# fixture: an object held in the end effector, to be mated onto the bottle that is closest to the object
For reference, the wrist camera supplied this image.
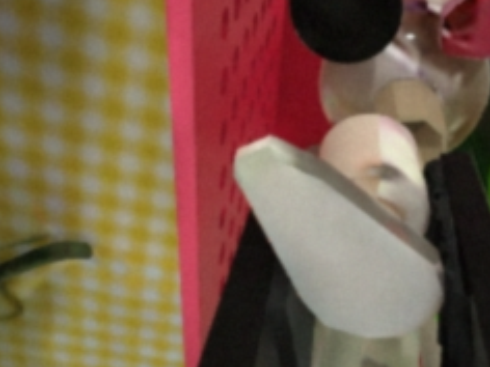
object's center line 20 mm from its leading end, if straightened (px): x=371, y=208
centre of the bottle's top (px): x=412, y=146
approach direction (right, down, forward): [-0.04, -0.65, 0.76]
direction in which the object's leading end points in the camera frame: [-0.04, -0.66, 0.75]
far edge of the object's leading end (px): x=374, y=196
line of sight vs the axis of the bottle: 32°

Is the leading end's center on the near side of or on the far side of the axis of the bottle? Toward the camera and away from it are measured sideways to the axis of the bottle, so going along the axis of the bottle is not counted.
near side

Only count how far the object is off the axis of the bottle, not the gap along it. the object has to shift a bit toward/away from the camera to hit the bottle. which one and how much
away, 9.1 mm
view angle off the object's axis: 33°

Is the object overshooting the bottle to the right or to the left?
left

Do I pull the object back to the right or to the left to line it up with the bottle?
right
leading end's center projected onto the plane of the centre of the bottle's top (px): x=366, y=122
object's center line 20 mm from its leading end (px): x=372, y=209
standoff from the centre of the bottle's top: 1.69 cm
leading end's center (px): x=368, y=157
